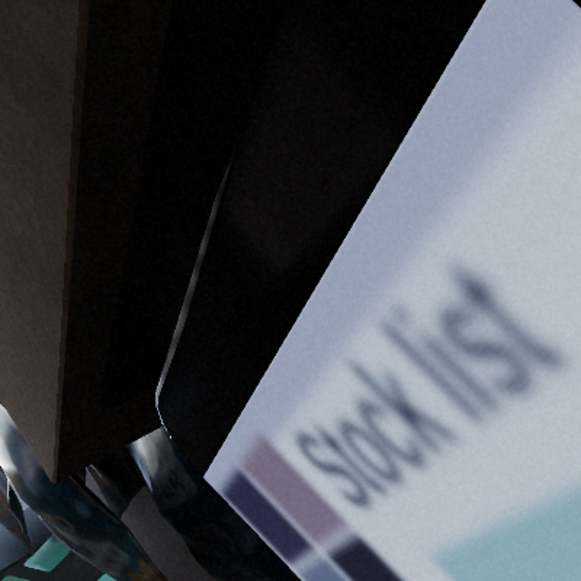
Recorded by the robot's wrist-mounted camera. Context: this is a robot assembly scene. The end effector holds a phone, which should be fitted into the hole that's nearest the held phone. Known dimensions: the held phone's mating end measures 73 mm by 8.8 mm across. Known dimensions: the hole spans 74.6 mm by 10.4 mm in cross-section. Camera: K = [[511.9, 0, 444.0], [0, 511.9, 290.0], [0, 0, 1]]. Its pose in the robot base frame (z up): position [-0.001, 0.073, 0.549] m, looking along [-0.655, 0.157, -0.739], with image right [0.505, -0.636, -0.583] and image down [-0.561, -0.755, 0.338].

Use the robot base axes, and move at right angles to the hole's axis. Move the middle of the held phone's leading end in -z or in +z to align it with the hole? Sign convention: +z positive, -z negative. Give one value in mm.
2
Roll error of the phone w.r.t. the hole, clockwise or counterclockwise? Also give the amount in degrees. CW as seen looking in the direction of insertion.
1 degree counterclockwise
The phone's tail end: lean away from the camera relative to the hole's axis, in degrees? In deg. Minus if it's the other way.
4
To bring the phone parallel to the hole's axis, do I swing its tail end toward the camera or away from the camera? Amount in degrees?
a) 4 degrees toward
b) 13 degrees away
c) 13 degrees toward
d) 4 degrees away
a
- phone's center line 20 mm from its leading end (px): [380, 385]
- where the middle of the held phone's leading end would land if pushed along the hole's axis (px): [214, 214]
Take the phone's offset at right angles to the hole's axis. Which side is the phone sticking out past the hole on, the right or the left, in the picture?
right
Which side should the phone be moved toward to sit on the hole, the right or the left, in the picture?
left
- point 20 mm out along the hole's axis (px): [328, 390]
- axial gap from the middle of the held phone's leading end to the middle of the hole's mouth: 2 mm
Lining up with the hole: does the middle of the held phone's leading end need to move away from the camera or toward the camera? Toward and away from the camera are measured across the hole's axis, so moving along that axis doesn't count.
toward
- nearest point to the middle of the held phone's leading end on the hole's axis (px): [206, 230]
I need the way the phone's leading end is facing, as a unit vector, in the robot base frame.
[-0.01, 0.99, 0.14]
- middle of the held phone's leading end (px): [228, 231]
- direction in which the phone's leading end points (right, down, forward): [-0.71, -0.70, 0.06]
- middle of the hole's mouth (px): [192, 211]
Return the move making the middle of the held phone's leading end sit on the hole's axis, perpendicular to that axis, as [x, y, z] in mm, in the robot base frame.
[1.2, 0.0, 2.5]
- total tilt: 8 degrees
